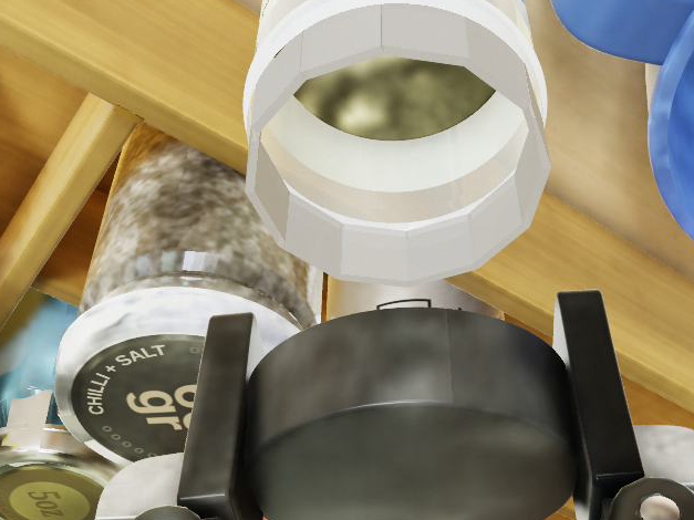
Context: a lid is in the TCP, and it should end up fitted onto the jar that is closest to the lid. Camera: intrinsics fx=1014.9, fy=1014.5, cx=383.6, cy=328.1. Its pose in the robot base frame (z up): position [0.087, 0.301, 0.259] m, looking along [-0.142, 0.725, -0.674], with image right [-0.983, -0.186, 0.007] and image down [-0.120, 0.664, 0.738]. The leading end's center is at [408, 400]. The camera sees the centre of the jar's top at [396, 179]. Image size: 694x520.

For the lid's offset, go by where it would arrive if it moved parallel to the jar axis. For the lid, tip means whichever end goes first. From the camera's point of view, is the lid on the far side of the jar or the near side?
The far side
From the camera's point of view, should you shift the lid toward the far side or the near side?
The near side
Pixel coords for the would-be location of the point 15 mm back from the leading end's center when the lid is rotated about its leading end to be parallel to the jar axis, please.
[410, 480]
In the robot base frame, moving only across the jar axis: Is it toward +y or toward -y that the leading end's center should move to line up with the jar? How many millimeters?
-y, 29.0 mm
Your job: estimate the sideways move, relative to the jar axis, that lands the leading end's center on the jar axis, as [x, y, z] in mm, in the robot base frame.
[7.4, -29.0, 0.0]
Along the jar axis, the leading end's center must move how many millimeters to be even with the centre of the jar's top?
17.9 mm
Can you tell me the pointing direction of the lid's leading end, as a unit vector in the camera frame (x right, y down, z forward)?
[-0.02, -0.82, 0.57]
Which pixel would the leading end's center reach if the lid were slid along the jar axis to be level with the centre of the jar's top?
[405, 317]
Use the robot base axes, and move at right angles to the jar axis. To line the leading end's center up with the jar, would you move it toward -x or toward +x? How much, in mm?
+x, 7.4 mm
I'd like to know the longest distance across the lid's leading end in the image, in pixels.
324 px
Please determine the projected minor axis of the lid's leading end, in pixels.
168 px
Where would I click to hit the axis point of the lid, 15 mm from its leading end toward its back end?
[412, 487]
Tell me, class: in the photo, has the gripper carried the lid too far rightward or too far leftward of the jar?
It has carried it too far rightward.
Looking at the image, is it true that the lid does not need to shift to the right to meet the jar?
Yes
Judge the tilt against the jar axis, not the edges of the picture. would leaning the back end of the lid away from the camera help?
no
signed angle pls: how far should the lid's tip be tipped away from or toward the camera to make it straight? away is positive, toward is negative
+7.9°
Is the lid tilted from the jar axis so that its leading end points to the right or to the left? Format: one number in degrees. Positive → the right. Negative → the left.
-0.7
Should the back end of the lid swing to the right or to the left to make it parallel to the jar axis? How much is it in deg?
Left, 0.7°
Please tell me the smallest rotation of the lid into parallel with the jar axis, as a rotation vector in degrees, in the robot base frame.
[8, 2, 0]
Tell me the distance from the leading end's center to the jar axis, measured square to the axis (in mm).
29.9 mm
